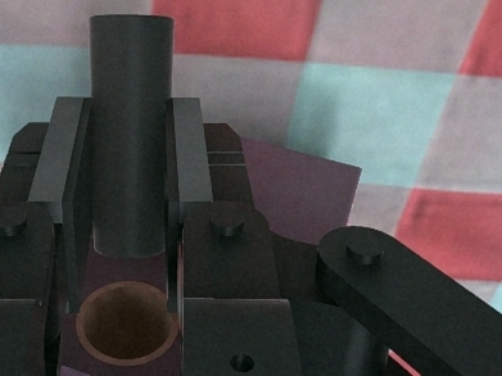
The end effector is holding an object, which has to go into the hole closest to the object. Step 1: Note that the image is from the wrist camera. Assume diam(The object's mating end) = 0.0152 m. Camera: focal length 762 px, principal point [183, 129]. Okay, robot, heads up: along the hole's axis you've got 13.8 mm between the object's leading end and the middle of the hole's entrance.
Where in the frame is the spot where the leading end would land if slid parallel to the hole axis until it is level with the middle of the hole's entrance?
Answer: [130, 296]
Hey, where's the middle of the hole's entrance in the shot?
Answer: [127, 321]
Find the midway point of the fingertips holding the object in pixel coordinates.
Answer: [128, 158]
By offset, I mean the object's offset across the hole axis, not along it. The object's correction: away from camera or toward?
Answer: Toward the camera.
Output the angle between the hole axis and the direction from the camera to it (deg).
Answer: 37°
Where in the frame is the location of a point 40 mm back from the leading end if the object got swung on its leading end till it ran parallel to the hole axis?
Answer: [129, 80]
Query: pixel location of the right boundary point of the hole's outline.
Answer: [172, 320]
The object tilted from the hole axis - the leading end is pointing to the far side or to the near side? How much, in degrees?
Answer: Near side, 34°
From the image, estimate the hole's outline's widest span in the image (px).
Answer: 89 px
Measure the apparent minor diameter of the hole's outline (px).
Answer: 73 px
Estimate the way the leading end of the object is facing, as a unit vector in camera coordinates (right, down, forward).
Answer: [-0.01, 1.00, 0.08]
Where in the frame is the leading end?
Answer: [130, 250]
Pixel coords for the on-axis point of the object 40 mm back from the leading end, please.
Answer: [131, 42]
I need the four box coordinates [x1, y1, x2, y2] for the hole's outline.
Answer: [82, 286, 171, 359]
